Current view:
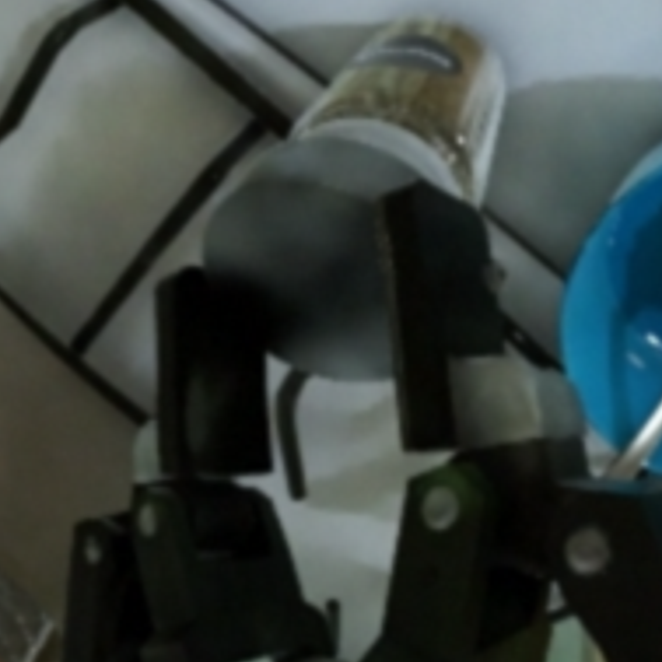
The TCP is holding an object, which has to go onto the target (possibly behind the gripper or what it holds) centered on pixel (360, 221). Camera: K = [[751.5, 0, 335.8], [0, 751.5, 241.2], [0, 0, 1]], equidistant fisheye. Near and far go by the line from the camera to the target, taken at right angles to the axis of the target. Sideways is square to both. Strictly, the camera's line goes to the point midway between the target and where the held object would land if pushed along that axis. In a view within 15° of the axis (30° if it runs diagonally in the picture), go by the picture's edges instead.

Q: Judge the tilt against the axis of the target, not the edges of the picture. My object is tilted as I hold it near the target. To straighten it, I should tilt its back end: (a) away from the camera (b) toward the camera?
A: b
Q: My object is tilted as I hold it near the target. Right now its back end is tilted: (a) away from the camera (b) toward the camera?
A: a
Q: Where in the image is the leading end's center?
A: (346, 243)
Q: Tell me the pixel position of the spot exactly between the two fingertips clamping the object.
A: (307, 233)
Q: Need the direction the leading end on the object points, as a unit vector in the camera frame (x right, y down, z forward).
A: [0.32, -0.60, 0.73]
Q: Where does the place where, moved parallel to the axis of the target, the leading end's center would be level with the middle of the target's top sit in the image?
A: (358, 220)
